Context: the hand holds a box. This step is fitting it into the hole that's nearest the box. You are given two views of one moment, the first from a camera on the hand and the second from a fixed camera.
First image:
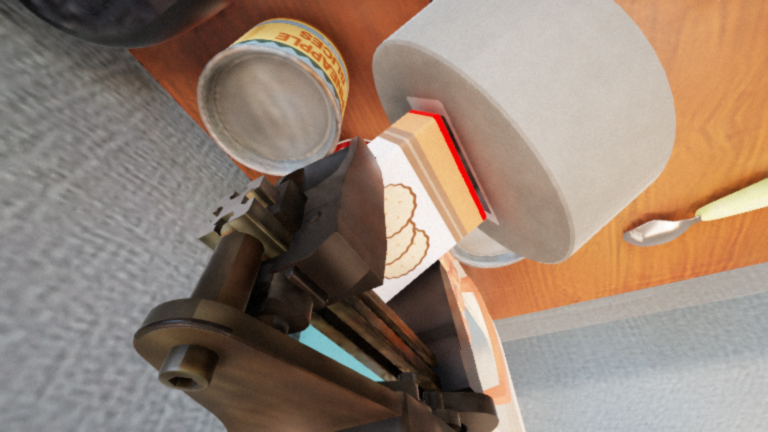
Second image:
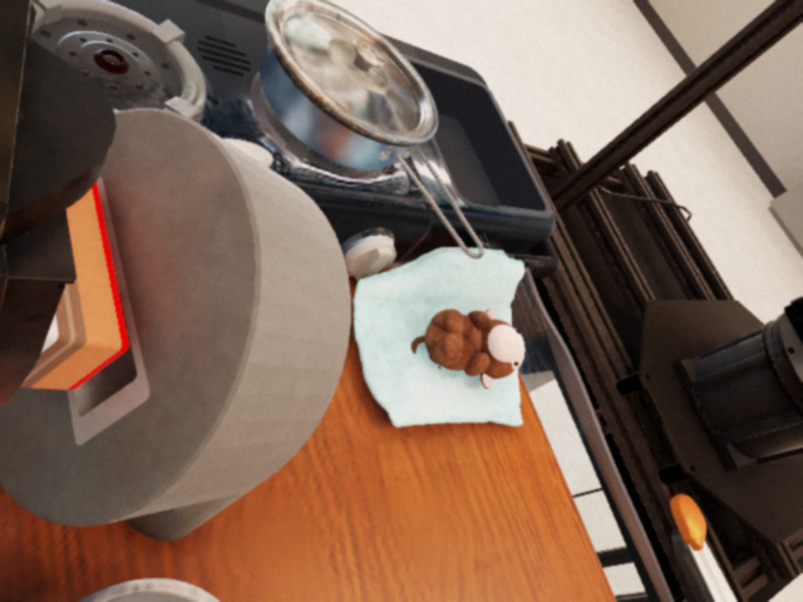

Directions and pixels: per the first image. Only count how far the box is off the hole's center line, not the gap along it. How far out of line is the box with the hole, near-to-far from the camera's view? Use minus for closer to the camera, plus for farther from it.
-5.8 mm
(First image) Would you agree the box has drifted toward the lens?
Yes
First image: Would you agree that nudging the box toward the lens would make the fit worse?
Yes
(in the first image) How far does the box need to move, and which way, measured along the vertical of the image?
0.6 mm toward the bottom
